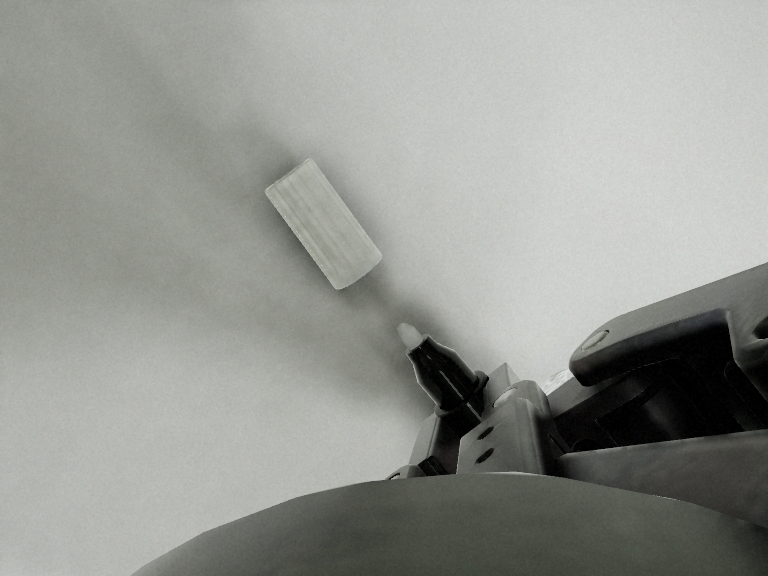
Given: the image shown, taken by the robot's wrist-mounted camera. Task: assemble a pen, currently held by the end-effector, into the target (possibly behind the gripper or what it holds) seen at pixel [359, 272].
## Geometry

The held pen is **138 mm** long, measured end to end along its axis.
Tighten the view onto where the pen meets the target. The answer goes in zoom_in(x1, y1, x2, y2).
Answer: zoom_in(310, 230, 510, 430)
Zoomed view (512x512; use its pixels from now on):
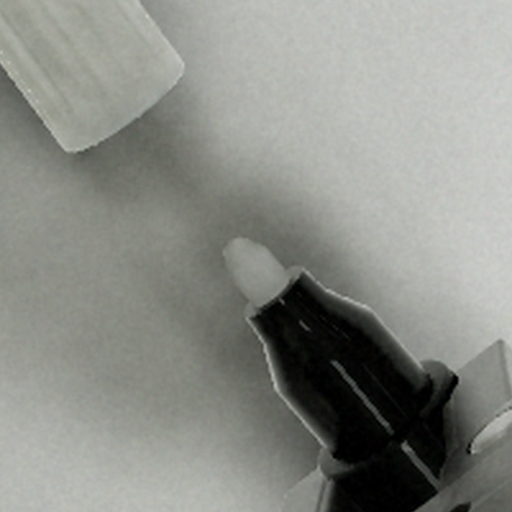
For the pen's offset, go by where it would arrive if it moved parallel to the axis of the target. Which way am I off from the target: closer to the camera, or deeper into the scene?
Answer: Closer to the camera.
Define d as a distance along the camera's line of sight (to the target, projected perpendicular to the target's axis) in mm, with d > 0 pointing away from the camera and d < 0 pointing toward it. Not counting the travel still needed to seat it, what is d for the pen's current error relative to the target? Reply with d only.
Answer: -9.9
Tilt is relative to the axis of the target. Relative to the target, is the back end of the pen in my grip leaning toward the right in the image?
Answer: Yes
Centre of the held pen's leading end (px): (228, 240)
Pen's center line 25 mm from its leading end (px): (408, 447)
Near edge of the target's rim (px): (133, 119)
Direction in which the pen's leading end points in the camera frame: [-0.64, -0.74, -0.18]
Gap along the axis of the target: 12.8 mm
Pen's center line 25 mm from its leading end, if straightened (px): (386, 456)
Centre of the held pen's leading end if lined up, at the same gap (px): (206, 218)
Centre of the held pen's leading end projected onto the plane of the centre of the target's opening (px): (143, 123)
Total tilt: 6°
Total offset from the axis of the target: 9.9 mm
